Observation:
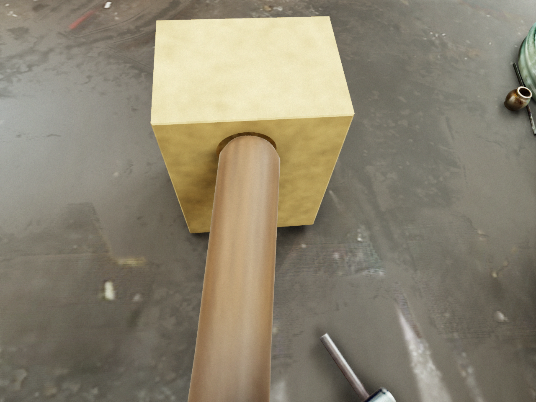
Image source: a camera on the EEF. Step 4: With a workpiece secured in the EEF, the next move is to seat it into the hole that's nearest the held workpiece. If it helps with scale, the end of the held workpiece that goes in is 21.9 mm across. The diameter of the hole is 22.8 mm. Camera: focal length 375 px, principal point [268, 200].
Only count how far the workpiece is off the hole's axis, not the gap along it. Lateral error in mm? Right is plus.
2 mm
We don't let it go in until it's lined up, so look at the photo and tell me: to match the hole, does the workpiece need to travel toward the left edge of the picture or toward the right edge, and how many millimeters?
Toward the left edge, 2 mm
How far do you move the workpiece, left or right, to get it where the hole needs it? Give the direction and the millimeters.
2 mm left
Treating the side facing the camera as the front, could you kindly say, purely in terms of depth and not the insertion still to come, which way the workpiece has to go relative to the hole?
Toward the back
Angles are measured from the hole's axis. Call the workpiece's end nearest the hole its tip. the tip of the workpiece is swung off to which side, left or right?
right
